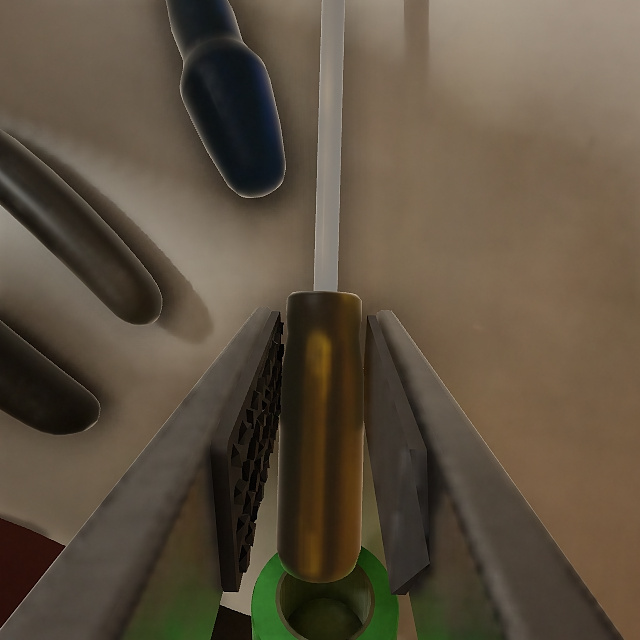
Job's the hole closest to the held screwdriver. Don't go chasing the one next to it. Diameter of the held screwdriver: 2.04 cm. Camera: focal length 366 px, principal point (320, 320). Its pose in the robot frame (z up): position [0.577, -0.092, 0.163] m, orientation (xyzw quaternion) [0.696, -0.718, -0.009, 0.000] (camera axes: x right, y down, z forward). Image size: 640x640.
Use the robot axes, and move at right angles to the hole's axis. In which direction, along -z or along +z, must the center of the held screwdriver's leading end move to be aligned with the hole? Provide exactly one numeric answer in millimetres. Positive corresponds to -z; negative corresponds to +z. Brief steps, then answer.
Move right ≈ 1.8 mm, along [-0.05, -1.00, 0.00]
Move farther from the camera ≈ -3.9 mm, along [0.24, -0.01, -0.97]
z: 1.8 × 0.0 + -3.9 × -0.97 = 3.8 mm
=> -3.8
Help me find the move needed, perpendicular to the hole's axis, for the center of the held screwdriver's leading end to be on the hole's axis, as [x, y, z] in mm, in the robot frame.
[-1.0, -1.7, 3.8]
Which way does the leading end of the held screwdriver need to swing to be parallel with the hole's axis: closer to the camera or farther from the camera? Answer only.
farther
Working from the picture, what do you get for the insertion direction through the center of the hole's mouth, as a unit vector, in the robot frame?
[-0.97, 0.04, -0.24]
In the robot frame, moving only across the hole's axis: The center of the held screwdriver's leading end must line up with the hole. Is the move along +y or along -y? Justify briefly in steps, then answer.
Move right ≈ 1.8 mm, along [-0.05, -1.00, 0.00]
Move farther from the camera ≈ -3.9 mm, along [0.24, -0.01, -0.97]
y: 1.8 × -1.0 + -3.9 × -0.01 = -1.8 mm
=> -y
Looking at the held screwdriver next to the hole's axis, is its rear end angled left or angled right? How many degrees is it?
0°
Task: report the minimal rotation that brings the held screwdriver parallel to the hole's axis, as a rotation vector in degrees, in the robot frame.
[-1, -16, 0]
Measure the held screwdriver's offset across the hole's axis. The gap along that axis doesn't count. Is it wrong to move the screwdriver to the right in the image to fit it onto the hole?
No
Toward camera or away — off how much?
3.9 mm away from the camera.
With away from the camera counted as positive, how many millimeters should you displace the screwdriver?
-3.9 mm
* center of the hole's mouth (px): (324, 593)
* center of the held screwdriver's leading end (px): (317, 564)
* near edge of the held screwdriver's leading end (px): (317, 590)
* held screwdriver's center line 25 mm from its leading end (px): (320, 459)
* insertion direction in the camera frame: [-0.01, 0.97, 0.25]
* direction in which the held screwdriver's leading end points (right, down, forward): [-0.02, 1.00, -0.03]
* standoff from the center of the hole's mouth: 4.1 mm
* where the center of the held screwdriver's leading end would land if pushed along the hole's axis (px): (317, 578)
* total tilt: 16°
